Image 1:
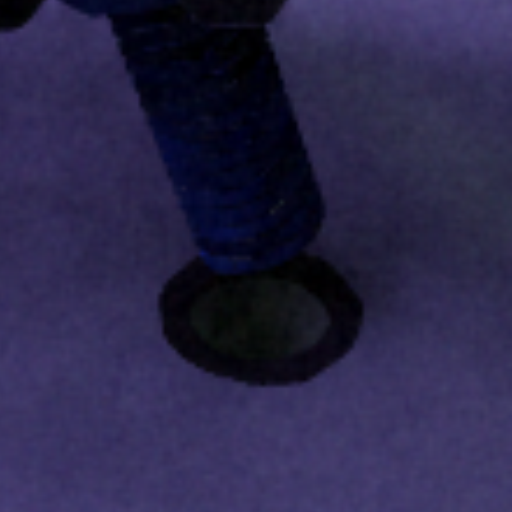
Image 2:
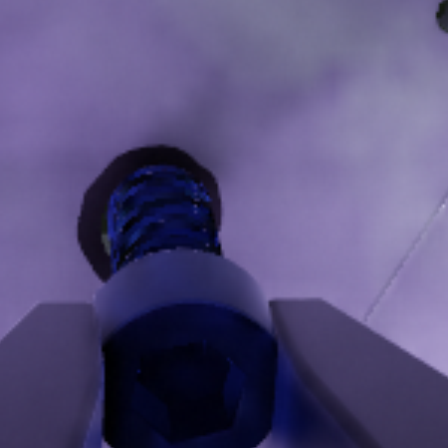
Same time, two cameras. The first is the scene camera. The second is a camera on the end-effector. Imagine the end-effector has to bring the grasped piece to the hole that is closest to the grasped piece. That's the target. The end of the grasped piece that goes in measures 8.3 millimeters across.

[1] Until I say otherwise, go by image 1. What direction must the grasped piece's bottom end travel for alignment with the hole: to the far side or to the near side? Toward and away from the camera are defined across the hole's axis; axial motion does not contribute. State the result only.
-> Near side
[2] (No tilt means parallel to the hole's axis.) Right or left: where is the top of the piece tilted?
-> left
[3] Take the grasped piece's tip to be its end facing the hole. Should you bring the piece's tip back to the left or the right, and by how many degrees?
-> The left, 18°
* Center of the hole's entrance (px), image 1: [259, 311]
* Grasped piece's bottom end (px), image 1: [261, 229]
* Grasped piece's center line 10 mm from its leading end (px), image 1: [214, 99]
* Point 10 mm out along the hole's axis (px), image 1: [264, 184]
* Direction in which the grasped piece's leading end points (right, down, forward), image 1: [0.30, 0.73, 0.61]
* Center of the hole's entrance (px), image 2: [151, 221]
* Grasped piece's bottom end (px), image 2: [158, 210]
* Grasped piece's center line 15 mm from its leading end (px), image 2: [172, 297]
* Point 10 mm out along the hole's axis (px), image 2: [197, 263]
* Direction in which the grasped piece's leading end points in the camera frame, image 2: [0.04, -0.36, 0.93]
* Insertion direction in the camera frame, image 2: [-0.25, -0.27, 0.93]
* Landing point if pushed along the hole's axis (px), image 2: [139, 193]
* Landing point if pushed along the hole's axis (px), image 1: [259, 282]
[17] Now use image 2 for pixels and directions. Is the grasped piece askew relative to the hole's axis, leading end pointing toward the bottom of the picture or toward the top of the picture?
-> Up
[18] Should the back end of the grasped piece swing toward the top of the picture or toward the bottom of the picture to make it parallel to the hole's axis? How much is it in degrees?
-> 5° up
